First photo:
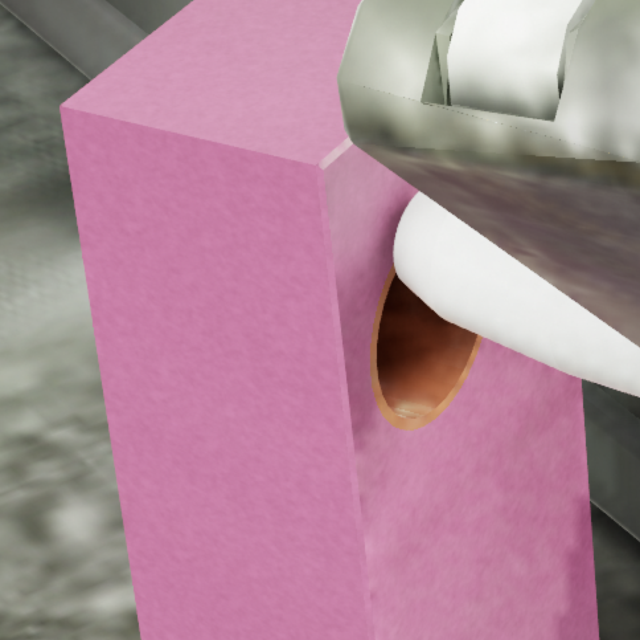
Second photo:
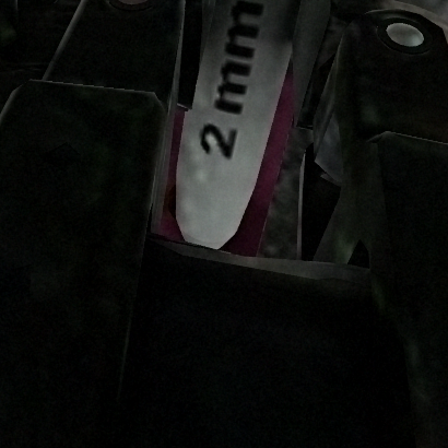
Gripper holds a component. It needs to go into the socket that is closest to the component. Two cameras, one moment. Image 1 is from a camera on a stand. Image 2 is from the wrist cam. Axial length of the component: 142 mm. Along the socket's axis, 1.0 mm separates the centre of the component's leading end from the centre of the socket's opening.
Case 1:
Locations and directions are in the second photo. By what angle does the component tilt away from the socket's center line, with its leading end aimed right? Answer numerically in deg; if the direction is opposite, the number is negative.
0
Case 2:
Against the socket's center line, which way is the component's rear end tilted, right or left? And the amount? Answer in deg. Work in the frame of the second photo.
0°
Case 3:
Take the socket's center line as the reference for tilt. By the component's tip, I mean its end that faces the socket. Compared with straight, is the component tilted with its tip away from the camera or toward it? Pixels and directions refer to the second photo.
It's tilted with its tip toward the camera.
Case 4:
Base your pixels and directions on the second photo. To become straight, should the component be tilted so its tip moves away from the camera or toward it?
It should be tilted so its tip moves away from the camera.
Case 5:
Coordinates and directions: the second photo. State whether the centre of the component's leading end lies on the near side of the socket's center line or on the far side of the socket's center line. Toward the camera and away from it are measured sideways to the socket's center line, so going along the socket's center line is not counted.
Near side
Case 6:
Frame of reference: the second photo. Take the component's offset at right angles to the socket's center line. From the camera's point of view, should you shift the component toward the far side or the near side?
The far side
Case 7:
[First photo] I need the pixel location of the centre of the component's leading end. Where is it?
[417, 233]
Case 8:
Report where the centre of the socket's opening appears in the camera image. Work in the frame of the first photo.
[432, 319]
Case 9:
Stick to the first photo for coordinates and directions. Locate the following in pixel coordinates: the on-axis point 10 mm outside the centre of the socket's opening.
[516, 340]
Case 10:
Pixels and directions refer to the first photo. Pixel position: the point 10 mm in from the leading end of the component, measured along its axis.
[503, 257]
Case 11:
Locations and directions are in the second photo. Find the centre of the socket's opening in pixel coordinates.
[206, 203]
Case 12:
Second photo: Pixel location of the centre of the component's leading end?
[203, 236]
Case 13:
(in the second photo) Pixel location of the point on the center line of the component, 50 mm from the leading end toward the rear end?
[236, 63]
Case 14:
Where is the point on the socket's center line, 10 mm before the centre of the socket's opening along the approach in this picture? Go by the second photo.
[210, 176]
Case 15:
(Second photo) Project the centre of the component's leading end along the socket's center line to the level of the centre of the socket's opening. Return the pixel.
[203, 239]
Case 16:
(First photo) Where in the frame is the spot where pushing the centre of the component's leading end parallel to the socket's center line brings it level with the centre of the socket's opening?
[409, 231]
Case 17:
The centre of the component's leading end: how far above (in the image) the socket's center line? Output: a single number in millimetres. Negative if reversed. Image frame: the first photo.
+8
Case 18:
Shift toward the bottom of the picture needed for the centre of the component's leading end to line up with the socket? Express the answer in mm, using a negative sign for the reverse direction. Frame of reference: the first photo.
+8
